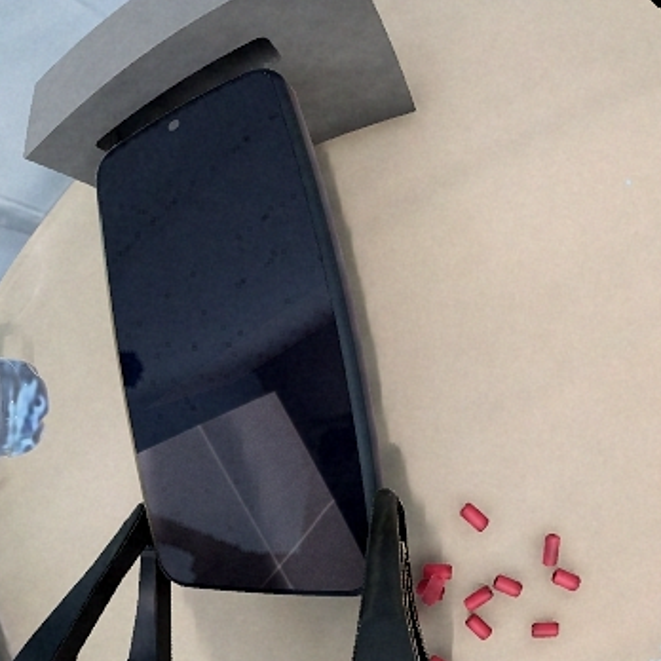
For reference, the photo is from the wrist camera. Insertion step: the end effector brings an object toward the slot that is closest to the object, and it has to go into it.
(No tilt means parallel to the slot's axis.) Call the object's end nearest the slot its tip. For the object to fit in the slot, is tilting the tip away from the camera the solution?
Yes
